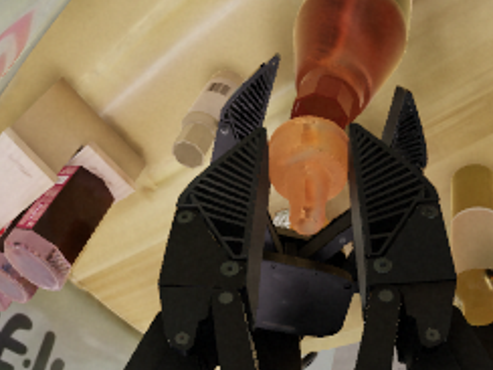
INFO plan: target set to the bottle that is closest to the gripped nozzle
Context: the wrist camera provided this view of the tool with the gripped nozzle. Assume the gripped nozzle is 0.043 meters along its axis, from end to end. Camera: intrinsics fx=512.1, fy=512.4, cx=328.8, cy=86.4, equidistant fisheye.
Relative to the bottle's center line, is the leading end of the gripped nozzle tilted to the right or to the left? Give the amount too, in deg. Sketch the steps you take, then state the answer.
Leading end at (309, 149)
30 mm back along its center line: (308, 202)
If it were straight, that would be at (291, 203)
The difference has a component of 15.9 px to the right
At about 2.91 px/mm, that's 15.9 / 2.91 = 5.5 mm
Its back end leans asin(5.5 / 30) = 11° that way, so its leading end points to the left
Answer: Left, 11°
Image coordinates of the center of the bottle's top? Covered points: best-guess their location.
(318, 117)
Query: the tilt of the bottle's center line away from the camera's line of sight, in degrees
37°
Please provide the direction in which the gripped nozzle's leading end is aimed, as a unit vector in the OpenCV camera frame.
[-0.02, -0.51, 0.86]
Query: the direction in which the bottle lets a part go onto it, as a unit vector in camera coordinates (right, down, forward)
[0.18, -0.52, 0.83]
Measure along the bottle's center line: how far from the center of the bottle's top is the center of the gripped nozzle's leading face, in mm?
18.3 mm
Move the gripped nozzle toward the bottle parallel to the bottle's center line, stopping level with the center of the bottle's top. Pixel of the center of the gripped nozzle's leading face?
(318, 122)
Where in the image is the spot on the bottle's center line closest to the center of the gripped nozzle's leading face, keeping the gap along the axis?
(309, 144)
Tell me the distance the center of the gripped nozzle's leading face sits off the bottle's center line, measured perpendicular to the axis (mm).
2.4 mm
